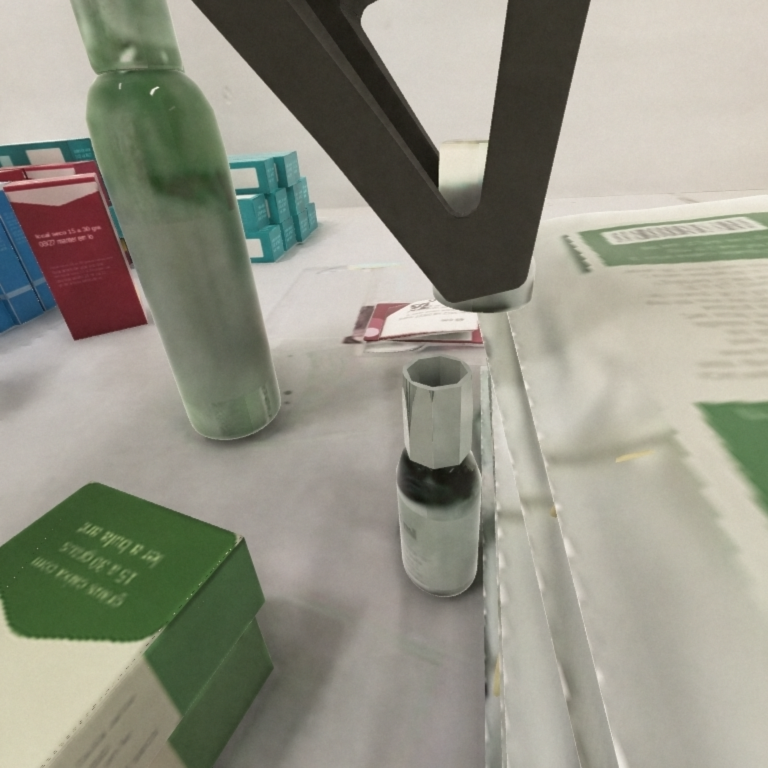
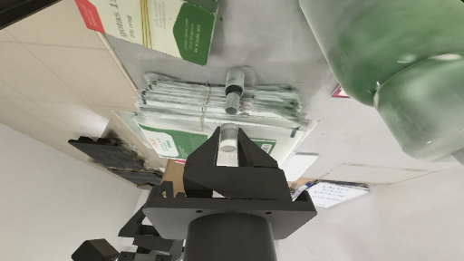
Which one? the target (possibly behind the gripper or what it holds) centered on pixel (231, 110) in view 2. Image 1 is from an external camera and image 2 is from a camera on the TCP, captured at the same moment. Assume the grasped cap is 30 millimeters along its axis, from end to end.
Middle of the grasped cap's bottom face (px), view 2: (229, 127)
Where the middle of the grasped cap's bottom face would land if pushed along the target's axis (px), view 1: (477, 372)
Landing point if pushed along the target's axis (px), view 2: (230, 115)
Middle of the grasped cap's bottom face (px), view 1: (480, 296)
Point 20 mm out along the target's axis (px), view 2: (230, 123)
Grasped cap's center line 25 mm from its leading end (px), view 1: (486, 166)
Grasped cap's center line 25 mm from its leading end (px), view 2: (228, 145)
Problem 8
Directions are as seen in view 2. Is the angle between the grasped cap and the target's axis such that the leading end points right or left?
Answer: Left
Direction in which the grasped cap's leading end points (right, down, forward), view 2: [0.04, -0.83, 0.55]
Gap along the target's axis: 18.6 mm
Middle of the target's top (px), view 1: (436, 370)
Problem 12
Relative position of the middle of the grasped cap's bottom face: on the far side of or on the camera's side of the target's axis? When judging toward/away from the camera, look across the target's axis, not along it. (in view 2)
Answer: Far side
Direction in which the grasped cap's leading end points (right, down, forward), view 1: [0.06, 0.87, 0.49]
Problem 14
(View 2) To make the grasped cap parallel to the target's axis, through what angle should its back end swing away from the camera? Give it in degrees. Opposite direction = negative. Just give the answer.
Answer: 0
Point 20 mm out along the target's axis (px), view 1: (435, 289)
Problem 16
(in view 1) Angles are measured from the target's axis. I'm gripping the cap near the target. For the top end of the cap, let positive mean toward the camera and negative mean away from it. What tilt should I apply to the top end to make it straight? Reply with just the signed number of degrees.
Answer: 2
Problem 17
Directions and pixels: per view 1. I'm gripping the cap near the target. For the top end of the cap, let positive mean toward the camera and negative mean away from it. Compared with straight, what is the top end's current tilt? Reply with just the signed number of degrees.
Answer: -2
